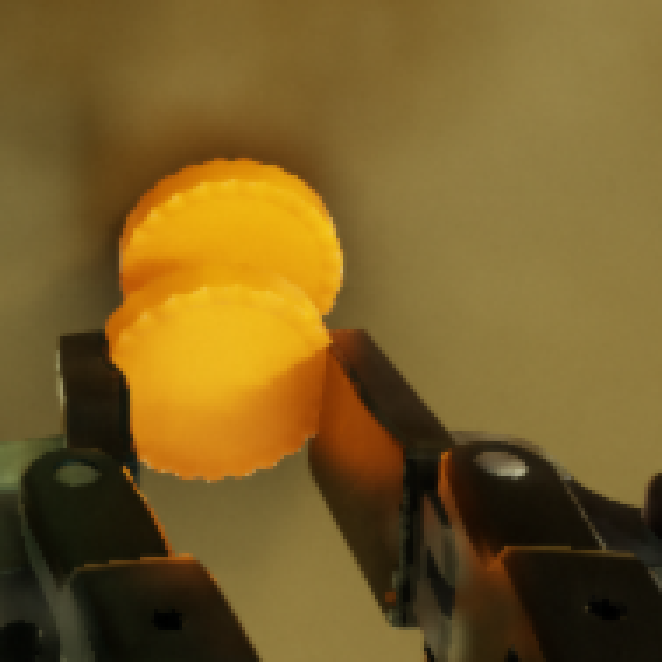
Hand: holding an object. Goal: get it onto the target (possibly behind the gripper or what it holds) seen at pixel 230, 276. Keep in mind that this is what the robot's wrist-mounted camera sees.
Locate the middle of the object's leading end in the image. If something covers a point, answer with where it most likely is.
(211, 358)
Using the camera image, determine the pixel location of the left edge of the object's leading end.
(96, 378)
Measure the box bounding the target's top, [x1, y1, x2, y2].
[122, 180, 343, 363]
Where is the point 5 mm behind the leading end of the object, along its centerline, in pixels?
(216, 381)
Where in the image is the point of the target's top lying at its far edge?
(242, 363)
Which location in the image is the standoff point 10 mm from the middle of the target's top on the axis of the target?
(237, 318)
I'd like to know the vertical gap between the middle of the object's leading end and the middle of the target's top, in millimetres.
13
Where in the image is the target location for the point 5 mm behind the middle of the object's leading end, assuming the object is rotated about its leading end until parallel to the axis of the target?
(214, 382)
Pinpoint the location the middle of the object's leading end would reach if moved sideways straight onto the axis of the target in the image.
(239, 331)
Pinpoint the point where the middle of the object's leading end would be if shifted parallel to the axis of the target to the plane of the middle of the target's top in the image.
(203, 303)
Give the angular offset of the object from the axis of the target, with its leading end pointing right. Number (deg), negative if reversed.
-4.4
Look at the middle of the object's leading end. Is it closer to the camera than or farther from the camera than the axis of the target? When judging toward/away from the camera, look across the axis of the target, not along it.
farther
